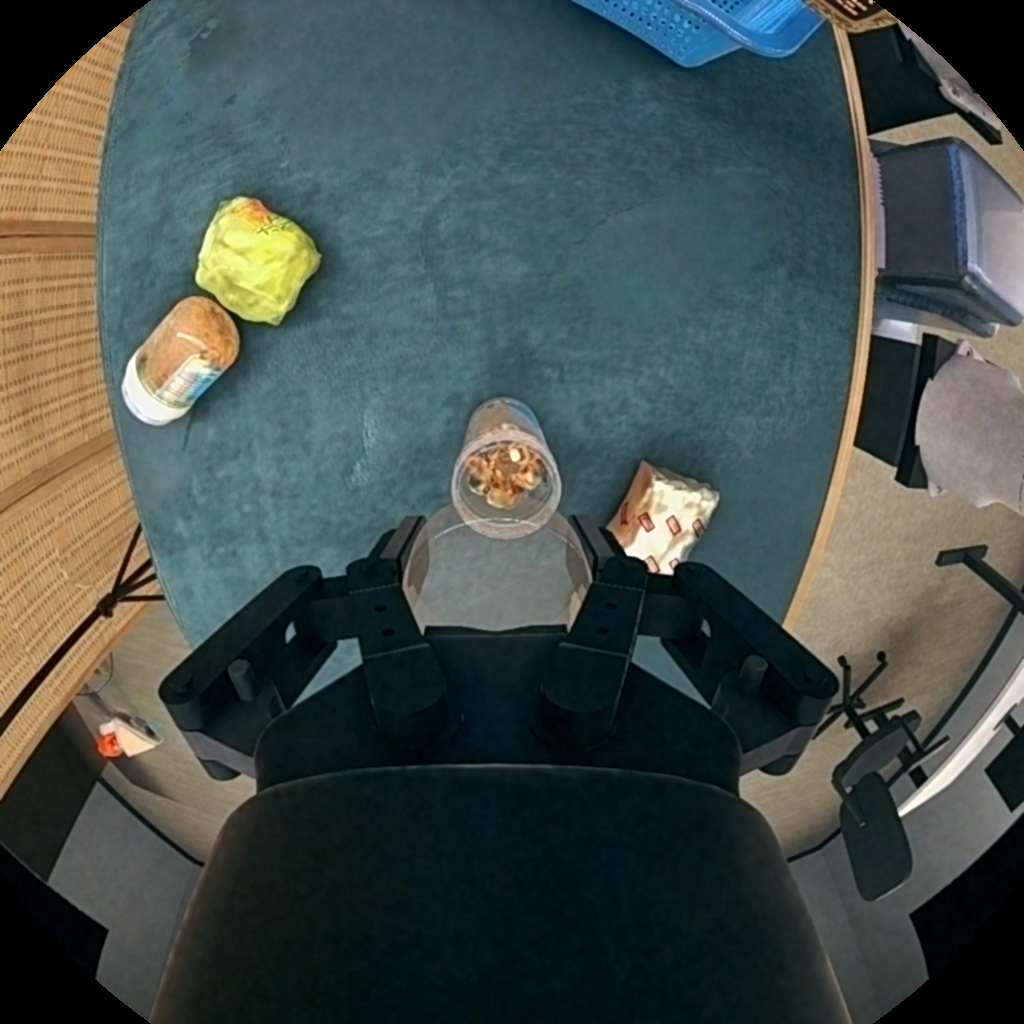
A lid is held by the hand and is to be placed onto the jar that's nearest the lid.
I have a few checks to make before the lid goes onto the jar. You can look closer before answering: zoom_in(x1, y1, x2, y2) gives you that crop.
zoom_in(340, 310, 760, 730)
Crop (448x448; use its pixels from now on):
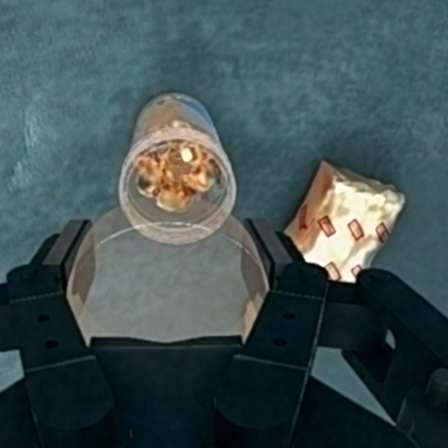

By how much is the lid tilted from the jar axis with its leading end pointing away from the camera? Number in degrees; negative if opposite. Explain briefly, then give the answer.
If it were straight, the lid would be seen about 34° from end-on
It's seen about 34° from end-on
Its rear end leans 34 - 34 = 0°
Answer: 0

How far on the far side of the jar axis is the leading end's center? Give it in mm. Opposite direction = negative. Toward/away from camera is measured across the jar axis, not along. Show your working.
Leading end at [167, 280], jar at [177, 193]
Gap along the axis ≈ 86.3 mm
Pushed straight on, it lands at [167, 175]
Its miss has a component of 18.2 px nearer to the camera
Scale that way ≈ 2.0 px/mm
Offset = 18.2 / 2.0 = 9.1 mm
Answer: -9.1
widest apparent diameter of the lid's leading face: 186 px
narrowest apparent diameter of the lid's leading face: 154 px
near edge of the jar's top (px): [176, 136]
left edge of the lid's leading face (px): [75, 282]
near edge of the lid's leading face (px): [164, 194]
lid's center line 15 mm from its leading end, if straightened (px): [168, 311]
